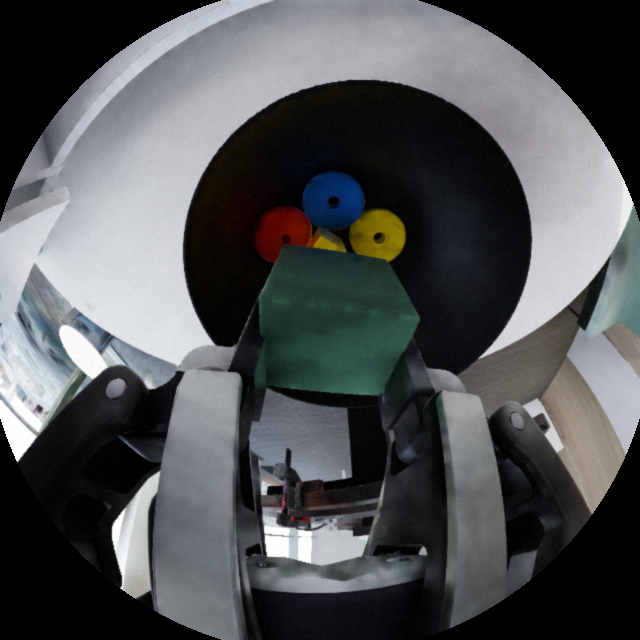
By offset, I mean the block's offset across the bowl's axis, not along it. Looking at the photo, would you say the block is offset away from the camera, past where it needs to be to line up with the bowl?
No
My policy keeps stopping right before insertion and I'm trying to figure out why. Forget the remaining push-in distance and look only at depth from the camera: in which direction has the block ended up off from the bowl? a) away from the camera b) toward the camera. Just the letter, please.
b
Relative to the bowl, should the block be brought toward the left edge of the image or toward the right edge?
It should be brought toward the right edge.
